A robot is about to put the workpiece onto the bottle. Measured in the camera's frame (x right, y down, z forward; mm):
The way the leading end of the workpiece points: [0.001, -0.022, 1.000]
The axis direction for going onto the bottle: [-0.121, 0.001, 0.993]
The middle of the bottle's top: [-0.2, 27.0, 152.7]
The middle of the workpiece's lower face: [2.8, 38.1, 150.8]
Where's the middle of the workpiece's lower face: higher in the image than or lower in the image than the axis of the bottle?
lower
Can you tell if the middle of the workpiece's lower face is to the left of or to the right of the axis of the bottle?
right
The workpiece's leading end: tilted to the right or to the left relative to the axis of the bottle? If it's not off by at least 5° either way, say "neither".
right
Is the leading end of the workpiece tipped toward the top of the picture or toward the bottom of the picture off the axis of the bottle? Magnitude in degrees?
1° up
